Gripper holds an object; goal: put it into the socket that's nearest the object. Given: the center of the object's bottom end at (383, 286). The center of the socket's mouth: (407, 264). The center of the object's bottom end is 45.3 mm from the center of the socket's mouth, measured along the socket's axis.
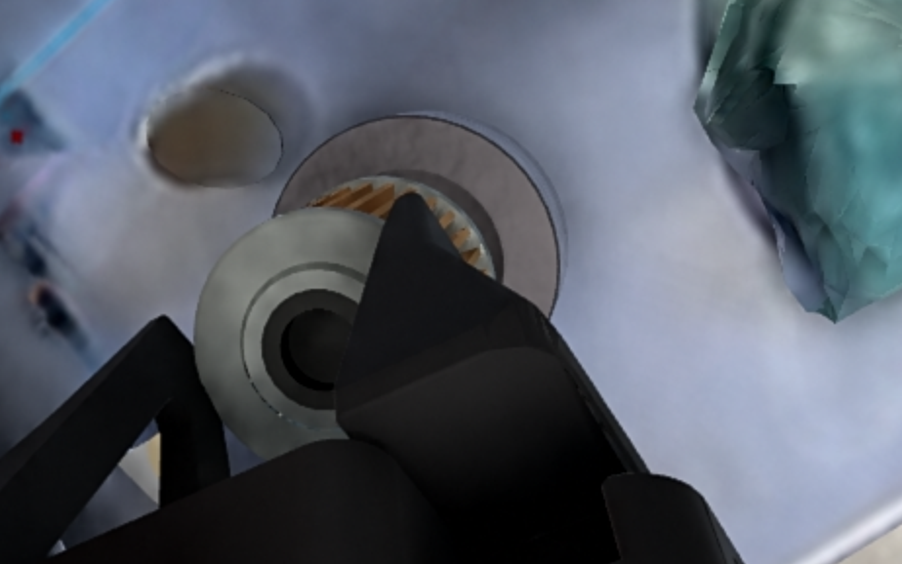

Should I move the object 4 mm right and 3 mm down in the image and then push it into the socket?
No. That move goes the wrong way. Shift the object 4 mm left and 3 mm down in the image. Then slide it straight in.
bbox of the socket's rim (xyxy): [315, 169, 503, 358]
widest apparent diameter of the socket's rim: 193 px
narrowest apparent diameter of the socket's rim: 185 px
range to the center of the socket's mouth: 27.5 cm
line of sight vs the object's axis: 16°
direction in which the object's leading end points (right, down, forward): [0.26, -0.14, 0.95]
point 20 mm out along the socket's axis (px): (389, 279)
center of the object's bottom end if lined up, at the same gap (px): (363, 300)
